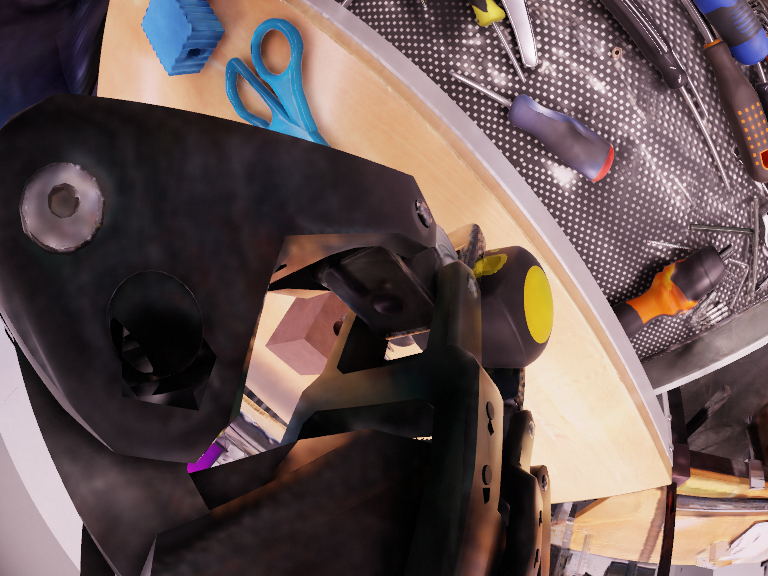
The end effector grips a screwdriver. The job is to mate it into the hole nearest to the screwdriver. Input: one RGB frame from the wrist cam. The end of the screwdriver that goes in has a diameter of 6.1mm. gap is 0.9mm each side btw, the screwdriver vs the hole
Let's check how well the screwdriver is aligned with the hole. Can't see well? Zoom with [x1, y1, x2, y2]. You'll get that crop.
[300, 270, 400, 370]
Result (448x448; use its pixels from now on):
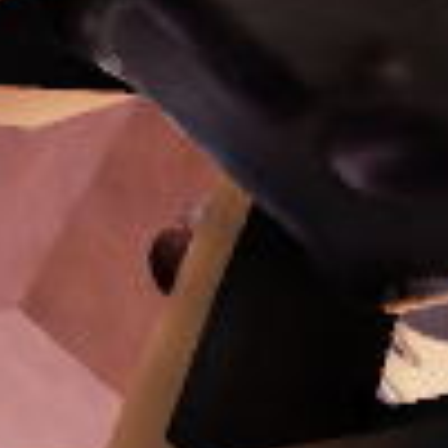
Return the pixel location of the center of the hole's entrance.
(178, 264)
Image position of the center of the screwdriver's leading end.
(188, 218)
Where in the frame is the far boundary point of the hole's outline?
(205, 258)
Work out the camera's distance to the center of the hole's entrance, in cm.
16.1 cm
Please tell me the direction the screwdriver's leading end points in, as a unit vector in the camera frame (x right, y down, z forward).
[-0.65, 0.10, 0.75]
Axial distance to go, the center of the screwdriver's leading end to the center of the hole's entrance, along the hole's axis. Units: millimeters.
2.7 mm
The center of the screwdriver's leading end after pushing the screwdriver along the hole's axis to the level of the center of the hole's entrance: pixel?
(172, 222)
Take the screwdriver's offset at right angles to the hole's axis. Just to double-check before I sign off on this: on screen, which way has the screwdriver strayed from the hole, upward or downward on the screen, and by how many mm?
Upward, 4.6 mm
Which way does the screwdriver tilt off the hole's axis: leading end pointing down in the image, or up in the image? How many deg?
Unclear from this view: somewhere between 29.0 degrees up and 1.0 degrees up. I'd look again from closer, or from another side.
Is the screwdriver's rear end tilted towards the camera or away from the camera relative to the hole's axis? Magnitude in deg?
Can't tell exactly from this view: somewhere between 28.0 degrees towards and 0.0 degrees. I'd look again from closer, or from another side.
